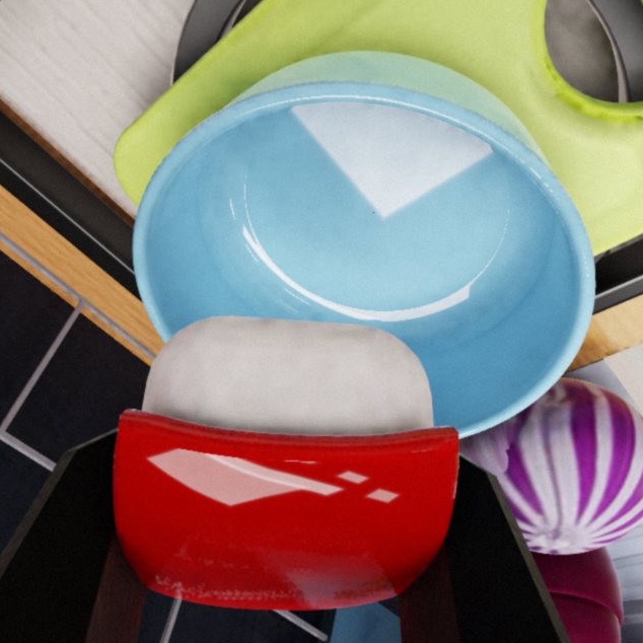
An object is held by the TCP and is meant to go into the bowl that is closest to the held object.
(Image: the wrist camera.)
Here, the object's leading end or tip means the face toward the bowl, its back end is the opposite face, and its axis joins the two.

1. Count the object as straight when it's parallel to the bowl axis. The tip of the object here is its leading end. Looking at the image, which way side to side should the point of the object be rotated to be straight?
Right
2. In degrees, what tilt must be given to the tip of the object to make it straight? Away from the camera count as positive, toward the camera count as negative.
+13.7°
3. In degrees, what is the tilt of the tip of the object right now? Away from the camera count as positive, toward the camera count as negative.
-13.7°
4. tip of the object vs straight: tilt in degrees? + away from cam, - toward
-13.7°
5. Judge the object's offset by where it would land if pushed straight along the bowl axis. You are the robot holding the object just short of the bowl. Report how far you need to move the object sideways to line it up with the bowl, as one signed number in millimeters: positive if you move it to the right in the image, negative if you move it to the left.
+7.3 mm
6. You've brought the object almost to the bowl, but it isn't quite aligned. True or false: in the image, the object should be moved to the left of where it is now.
False
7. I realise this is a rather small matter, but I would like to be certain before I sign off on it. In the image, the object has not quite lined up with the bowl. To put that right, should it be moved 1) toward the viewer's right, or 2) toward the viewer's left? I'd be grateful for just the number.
1
